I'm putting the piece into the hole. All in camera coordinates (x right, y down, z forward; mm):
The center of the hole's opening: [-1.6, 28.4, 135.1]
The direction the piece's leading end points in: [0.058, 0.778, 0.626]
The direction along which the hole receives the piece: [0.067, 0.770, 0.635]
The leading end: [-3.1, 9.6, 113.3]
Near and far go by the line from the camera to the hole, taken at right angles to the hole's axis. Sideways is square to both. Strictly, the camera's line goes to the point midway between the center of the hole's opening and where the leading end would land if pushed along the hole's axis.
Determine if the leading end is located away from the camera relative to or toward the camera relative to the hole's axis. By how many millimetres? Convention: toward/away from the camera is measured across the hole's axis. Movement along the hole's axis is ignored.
Toward, 4.9 mm
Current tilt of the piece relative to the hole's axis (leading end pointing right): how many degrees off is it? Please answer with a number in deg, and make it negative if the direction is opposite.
-1
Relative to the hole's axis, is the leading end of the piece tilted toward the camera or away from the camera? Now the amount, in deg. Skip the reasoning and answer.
Toward, 1 degree
